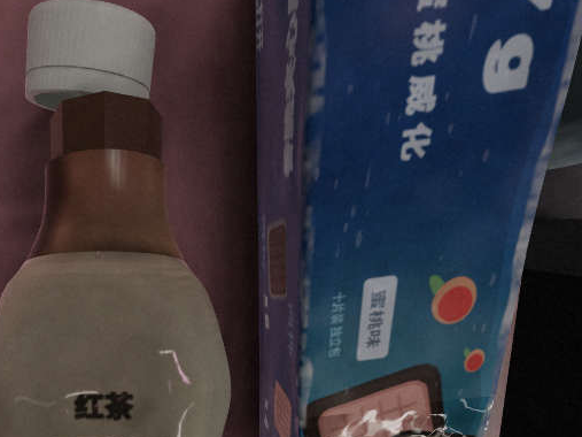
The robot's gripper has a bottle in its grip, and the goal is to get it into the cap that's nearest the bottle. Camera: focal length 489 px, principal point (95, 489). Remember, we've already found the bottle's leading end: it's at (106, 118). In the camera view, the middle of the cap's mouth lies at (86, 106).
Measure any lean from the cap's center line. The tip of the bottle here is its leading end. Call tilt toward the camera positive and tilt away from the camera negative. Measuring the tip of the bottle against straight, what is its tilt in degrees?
-12°
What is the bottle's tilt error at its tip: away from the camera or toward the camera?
The tip is off by 12° away from the camera.
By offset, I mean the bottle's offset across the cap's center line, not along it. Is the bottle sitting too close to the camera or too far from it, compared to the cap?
Too close
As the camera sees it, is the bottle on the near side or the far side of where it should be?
the near side
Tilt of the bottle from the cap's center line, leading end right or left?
left
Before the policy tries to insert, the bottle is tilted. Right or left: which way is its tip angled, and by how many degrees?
Left, 5 degrees
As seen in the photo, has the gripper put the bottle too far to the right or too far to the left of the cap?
It has put it too far to the right.
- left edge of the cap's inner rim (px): (32, 98)
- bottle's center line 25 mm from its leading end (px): (105, 239)
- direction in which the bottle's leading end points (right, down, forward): [0.00, -0.96, -0.28]
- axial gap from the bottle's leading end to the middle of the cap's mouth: 4.5 mm
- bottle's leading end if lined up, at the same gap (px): (84, 128)
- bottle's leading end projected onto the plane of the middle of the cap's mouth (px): (108, 93)
